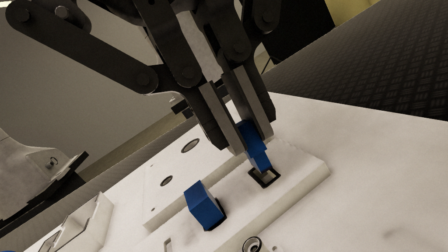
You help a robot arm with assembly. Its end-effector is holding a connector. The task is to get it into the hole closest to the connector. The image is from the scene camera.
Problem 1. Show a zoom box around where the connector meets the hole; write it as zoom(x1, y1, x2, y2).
zoom(210, 110, 330, 230)
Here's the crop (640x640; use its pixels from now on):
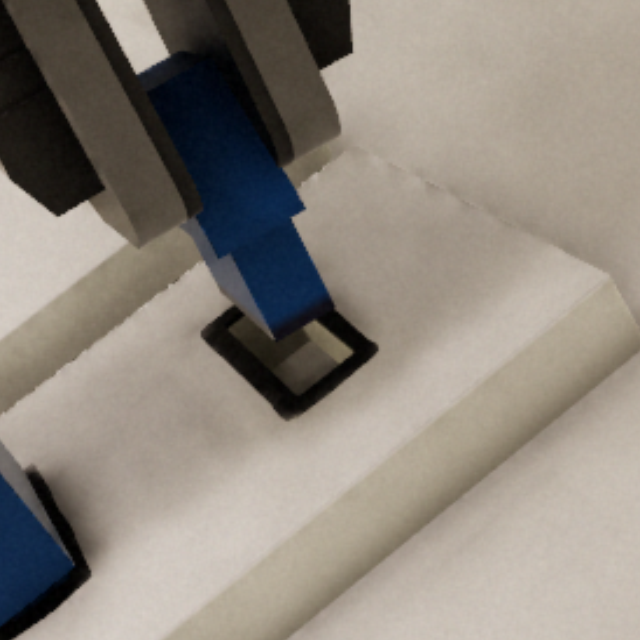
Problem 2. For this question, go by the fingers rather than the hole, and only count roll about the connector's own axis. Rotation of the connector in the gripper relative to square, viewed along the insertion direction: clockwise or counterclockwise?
Clockwise
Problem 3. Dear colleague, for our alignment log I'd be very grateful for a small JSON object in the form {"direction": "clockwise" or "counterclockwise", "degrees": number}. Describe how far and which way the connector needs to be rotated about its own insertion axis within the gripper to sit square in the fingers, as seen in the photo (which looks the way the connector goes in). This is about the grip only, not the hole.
{"direction": "counterclockwise", "degrees": 2}
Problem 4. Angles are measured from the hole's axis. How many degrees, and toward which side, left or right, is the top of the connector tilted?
6 degrees, right
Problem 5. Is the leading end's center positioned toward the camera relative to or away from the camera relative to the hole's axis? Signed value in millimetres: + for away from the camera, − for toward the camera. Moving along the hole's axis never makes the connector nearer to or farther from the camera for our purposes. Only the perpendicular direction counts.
-7.2
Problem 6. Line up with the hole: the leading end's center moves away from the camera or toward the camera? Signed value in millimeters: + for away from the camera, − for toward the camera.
+7.2
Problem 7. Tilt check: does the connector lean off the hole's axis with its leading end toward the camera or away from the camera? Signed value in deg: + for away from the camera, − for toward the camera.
-9
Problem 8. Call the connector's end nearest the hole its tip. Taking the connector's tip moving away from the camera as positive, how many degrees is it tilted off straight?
-9°
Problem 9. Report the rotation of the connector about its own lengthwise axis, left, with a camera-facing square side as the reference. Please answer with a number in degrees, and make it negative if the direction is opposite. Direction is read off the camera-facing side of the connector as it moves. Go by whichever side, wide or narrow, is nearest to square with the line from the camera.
-10
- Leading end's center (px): [274, 299]
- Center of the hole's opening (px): [285, 337]
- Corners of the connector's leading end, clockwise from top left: [220, 292], [273, 261], [336, 307], [276, 342]
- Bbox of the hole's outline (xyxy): [222, 284, 356, 397]
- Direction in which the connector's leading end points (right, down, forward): [0.46, 0.87, 0.18]
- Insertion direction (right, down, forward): [0.53, 0.78, 0.33]
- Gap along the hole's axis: 9.0 mm
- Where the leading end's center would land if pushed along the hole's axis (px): [317, 363]
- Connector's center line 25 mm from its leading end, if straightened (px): [144, 104]
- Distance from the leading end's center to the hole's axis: 7.4 mm
